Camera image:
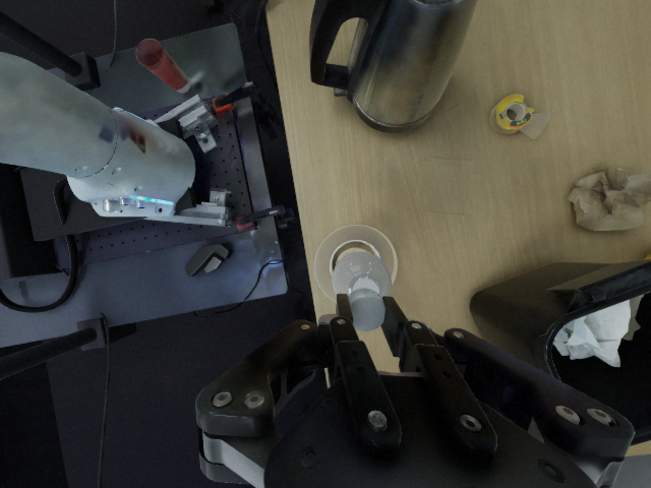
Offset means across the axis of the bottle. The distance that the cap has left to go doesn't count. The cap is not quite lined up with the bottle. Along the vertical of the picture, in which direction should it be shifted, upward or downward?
Upward
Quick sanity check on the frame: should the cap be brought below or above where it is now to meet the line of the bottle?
Above
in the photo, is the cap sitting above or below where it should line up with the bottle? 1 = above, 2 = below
2
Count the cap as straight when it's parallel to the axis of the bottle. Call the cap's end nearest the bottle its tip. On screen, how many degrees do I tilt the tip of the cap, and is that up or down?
11.7°, down
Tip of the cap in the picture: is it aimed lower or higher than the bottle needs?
higher
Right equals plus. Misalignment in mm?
-4.8 mm
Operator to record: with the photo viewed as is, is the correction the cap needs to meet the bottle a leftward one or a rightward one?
Rightward
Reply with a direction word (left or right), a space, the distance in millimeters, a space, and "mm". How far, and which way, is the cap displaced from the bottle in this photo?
left 4.8 mm
